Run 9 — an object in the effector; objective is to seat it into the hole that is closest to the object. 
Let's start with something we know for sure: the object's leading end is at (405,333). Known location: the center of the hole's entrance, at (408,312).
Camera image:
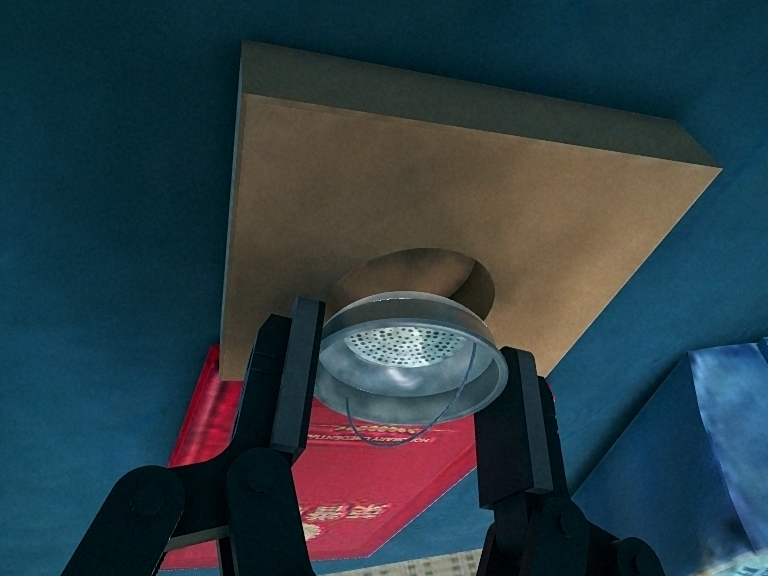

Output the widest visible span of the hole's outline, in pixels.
180

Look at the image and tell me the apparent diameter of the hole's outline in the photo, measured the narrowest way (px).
109

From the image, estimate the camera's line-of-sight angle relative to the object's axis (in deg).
55

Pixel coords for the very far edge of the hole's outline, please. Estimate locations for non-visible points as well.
(419,359)

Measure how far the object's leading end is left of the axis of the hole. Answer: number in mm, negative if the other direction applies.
2

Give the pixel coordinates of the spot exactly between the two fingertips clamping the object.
(406,353)

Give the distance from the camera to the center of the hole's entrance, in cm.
15.6 cm

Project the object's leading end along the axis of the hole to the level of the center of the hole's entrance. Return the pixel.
(397,302)

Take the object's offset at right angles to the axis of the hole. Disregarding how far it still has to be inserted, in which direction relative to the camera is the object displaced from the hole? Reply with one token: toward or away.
toward

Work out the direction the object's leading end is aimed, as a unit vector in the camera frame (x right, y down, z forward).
[0.02, -0.77, 0.64]

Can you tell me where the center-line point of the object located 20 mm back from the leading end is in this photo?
(405,399)
